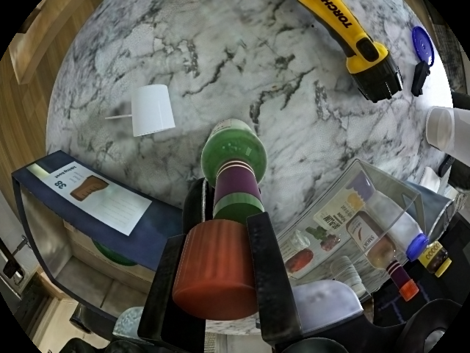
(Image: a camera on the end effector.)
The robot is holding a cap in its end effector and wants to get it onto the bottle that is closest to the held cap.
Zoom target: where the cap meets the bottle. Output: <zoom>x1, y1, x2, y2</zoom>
<zoom>160, 170, 340, 350</zoom>
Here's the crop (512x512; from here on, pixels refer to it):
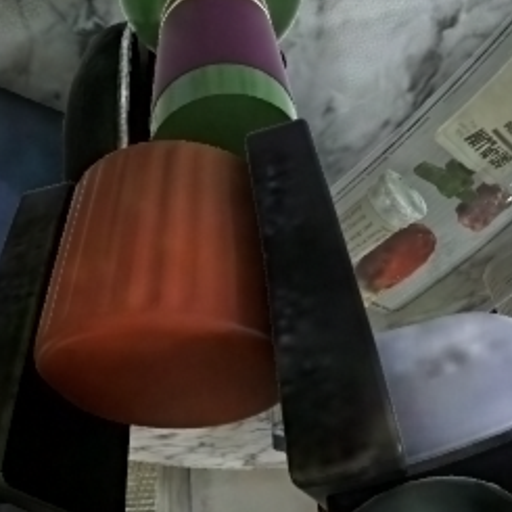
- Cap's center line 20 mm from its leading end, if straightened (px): (170, 371)
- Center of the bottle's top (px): (226, 160)
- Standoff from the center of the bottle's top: 10.2 mm
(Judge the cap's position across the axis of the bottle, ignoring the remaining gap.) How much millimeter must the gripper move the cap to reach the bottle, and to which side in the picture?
6.5 mm to the right
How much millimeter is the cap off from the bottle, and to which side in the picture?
6.5 mm to the left
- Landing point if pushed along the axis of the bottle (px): (177, 164)
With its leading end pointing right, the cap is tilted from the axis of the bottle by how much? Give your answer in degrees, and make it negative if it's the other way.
1
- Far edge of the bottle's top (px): (226, 215)
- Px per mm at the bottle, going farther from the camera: 5.9
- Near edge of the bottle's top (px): (227, 92)
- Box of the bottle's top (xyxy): [148, 94, 304, 214]
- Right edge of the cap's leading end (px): (278, 216)
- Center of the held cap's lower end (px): (175, 219)
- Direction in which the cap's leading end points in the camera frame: [-0.02, -0.41, 0.91]
